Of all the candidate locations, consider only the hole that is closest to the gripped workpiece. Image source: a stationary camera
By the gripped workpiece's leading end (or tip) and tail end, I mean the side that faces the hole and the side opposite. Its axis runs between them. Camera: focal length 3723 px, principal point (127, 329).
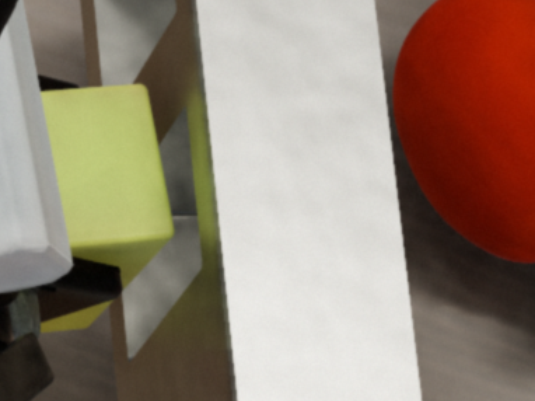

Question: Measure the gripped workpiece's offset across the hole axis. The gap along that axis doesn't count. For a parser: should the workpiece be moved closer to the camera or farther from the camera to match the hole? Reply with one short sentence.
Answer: It should be moved closer to the camera.
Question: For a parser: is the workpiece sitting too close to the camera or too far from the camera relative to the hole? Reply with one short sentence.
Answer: It is too far from the camera.
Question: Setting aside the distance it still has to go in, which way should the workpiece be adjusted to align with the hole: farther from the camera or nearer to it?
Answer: Nearer
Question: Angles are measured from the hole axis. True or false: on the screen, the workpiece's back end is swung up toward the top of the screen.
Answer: False
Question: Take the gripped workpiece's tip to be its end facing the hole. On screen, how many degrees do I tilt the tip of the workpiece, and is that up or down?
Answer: 4.4°, down
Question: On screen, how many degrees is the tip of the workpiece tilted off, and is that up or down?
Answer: 4.4°, up
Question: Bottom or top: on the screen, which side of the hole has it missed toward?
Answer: top
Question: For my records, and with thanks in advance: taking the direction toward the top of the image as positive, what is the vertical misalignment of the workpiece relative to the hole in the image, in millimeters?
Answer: +6 mm
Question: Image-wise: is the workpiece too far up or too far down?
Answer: Too far up
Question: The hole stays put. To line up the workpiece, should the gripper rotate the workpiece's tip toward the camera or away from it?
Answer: Rotate the tip 4.4° toward the camera.
